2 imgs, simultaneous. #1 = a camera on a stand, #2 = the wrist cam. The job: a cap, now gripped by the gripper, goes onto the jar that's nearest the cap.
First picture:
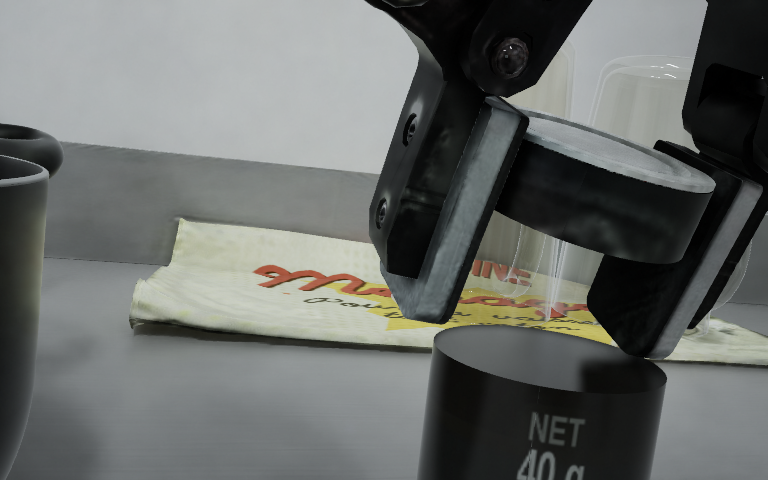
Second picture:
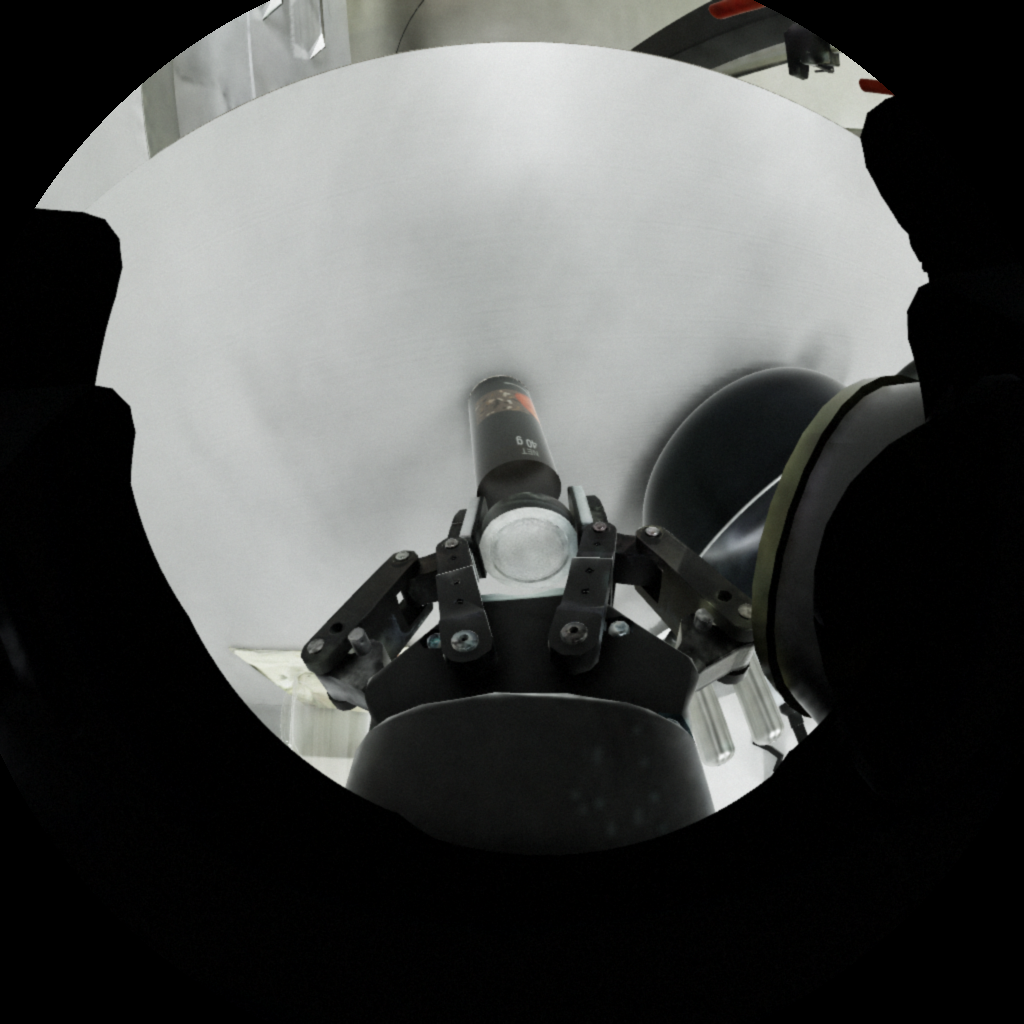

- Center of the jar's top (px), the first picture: [546, 354]
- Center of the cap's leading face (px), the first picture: [566, 210]
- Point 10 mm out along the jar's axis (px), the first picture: [554, 298]
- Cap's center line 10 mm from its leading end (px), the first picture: [587, 156]
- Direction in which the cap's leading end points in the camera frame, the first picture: [-0.28, 0.90, 0.33]
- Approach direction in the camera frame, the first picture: [-0.11, 0.99, 0.12]
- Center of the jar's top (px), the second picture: [519, 493]
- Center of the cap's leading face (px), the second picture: [528, 534]
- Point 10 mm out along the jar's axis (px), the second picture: [522, 508]
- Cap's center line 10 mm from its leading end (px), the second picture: [529, 548]
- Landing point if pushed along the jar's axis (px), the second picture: [519, 493]
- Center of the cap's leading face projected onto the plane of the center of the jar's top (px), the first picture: [545, 353]

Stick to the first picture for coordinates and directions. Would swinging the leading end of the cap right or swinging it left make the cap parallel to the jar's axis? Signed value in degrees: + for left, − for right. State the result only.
-13

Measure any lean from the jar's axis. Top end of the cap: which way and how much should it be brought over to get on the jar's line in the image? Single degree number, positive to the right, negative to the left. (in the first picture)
-13°

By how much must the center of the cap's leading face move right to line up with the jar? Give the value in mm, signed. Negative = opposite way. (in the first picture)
0.2

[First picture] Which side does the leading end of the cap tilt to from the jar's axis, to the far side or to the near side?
Far side

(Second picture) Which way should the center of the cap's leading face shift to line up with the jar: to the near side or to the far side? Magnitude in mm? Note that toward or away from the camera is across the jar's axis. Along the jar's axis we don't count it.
Near side, 0.1 mm

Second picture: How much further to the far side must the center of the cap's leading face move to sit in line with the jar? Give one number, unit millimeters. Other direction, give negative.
-0.1

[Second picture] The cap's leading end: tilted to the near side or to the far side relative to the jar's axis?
Far side
